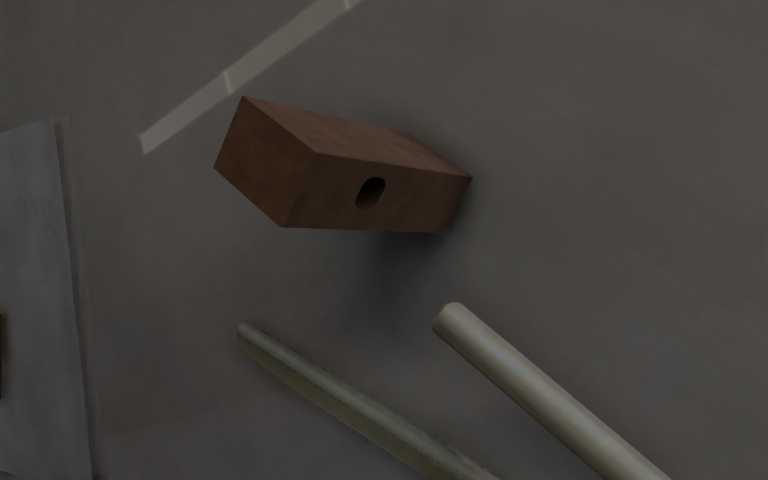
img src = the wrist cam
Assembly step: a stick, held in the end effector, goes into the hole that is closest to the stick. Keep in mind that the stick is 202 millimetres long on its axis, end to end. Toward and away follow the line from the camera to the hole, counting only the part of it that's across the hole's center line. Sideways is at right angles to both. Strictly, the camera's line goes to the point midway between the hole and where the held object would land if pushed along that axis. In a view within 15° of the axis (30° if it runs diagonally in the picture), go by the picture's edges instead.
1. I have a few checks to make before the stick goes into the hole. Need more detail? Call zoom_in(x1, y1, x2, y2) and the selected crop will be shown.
zoom_in(280, 100, 660, 480)
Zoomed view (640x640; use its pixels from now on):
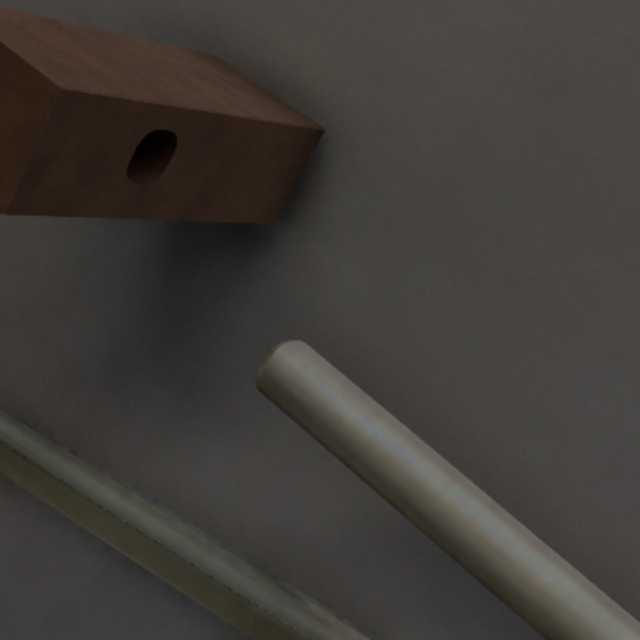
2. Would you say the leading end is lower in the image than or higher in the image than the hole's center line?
lower
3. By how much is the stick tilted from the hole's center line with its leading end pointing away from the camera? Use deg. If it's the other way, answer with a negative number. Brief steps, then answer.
If it were straight, the stick would be seen about 66° from end-on
It's seen about 66° from end-on
Its back end leans 66 - 66 = 0°
So: 0
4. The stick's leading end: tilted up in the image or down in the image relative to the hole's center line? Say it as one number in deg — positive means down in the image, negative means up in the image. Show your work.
Leading end at (275, 361)
30 mm back along its center line: (504, 550)
If it were straight, that would be at (504, 551)
The difference has a component of 0.8 px up in the image
At about 10.73 px/mm, that's 0.8 / 10.73 = 0.1 mm
Its back end leans asin(0.1 / 30) = 0° that way
So: 0
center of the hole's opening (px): (152, 156)
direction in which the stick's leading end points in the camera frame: [-0.66, -0.53, 0.53]
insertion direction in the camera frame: [-0.67, -0.54, 0.52]
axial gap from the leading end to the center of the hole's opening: 29.1 mm
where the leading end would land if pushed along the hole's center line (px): (101, 216)
